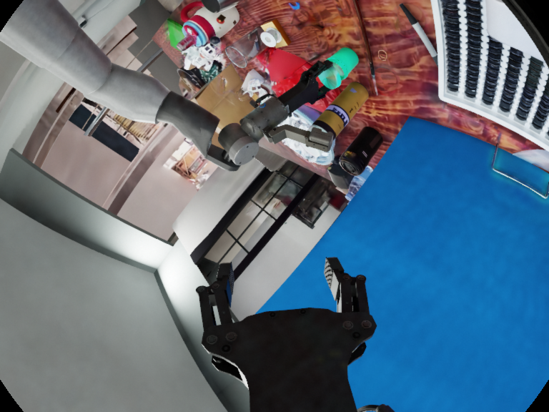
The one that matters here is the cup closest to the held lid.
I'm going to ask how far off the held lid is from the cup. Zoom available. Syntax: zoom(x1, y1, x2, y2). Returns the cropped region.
zoom(290, 20, 390, 120)
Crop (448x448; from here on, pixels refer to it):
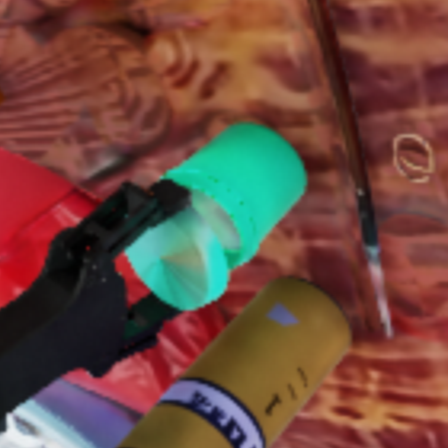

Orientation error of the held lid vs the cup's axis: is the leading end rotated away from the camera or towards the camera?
Towards

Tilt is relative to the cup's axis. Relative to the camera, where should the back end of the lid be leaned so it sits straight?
Toward the camera

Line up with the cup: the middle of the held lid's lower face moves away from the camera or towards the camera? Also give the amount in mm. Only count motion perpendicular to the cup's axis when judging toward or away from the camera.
Can't tell exactly from this view: probably between 7.0 mm towards and 5.0 mm away. A closer look or another angle would help.

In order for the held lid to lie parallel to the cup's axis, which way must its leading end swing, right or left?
Left

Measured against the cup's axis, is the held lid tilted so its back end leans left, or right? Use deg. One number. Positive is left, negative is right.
12

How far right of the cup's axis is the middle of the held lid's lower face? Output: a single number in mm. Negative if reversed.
1.6

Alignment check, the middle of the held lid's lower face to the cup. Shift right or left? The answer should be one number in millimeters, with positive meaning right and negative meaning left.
-1.6

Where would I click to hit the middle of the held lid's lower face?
(181, 245)

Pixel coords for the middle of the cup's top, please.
(195, 227)

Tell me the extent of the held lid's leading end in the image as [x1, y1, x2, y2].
[138, 190, 227, 299]

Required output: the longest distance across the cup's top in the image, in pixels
113

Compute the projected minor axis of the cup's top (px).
69

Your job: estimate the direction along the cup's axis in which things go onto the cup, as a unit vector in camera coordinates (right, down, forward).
[0.64, -0.77, 0.07]

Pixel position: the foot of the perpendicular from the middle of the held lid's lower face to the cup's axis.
(181, 241)

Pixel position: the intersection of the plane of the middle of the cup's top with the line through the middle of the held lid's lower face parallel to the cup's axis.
(196, 231)
